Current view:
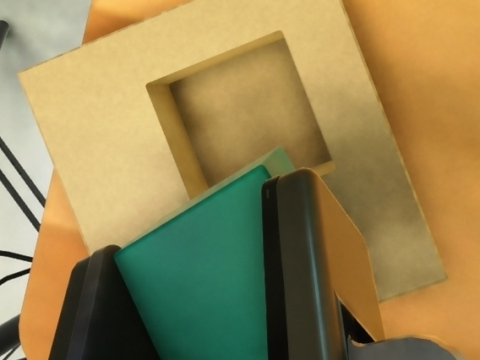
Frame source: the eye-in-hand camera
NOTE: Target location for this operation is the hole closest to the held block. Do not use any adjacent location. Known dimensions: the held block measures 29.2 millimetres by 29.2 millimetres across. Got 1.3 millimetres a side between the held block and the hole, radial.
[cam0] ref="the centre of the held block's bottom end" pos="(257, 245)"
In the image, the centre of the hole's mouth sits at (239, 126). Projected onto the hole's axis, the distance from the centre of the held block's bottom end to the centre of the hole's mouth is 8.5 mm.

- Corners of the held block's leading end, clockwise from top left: (158, 219), (280, 144), (359, 271), (234, 343)
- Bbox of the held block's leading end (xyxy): [158, 144, 359, 343]
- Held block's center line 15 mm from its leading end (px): (245, 268)
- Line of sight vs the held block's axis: 17°
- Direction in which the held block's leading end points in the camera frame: [0.10, -0.04, 0.99]
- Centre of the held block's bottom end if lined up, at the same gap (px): (232, 130)
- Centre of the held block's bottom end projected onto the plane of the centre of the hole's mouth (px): (262, 233)
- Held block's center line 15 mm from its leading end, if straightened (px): (246, 269)
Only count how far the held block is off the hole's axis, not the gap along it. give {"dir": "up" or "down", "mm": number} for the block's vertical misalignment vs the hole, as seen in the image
{"dir": "down", "mm": 23}
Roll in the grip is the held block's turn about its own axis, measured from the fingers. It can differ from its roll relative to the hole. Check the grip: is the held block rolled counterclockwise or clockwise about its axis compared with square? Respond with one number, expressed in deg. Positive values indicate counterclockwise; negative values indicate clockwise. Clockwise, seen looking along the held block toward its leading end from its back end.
7
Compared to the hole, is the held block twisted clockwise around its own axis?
No
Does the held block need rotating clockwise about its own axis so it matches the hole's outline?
Yes
